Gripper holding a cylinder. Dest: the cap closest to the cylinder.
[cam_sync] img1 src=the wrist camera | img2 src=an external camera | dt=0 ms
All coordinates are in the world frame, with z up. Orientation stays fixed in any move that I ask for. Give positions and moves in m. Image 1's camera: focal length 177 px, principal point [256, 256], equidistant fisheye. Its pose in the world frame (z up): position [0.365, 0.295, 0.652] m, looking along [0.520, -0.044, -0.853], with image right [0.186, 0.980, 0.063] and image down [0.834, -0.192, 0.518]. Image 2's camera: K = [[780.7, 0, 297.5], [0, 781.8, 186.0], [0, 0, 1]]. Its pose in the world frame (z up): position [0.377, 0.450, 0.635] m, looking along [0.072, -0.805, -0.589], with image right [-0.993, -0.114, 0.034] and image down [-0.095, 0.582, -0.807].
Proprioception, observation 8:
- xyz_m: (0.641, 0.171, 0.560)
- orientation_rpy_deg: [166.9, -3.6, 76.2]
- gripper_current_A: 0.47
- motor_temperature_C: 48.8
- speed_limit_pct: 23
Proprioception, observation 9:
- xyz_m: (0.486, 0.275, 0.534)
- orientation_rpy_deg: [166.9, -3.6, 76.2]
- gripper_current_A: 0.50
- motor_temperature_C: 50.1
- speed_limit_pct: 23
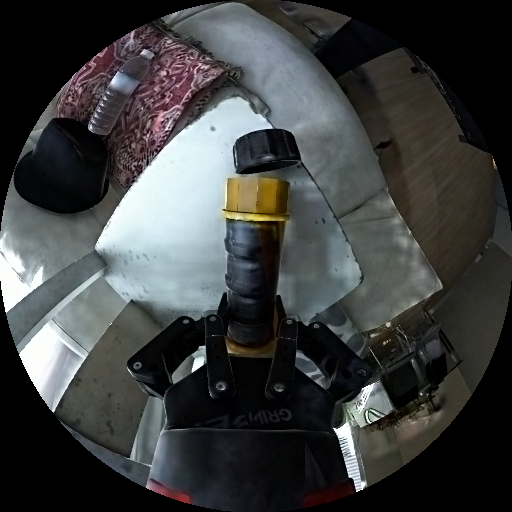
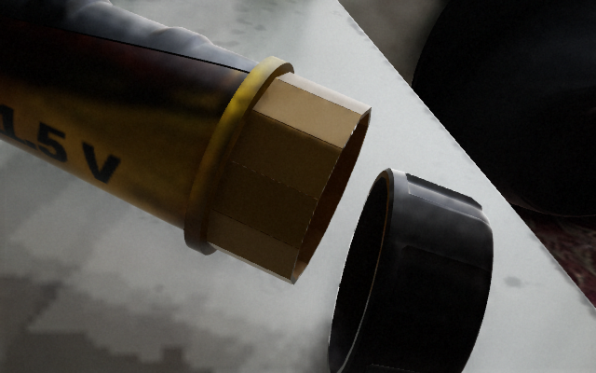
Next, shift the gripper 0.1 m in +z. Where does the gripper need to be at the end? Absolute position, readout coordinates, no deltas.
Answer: (0.486, 0.275, 0.634)

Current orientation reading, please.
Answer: [166.9, -3.6, 76.2]
